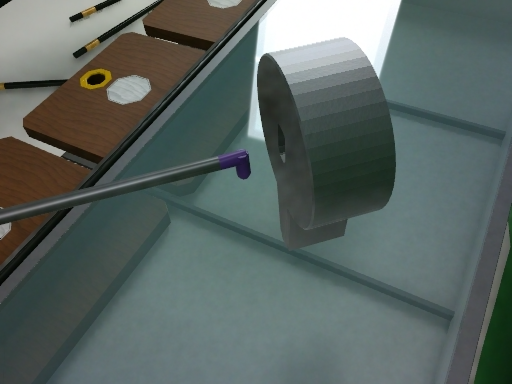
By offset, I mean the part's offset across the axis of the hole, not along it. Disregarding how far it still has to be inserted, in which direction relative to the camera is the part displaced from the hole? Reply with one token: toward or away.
away
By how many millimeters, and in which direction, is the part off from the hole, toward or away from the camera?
4.0 mm away from the camera
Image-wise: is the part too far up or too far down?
Too far down
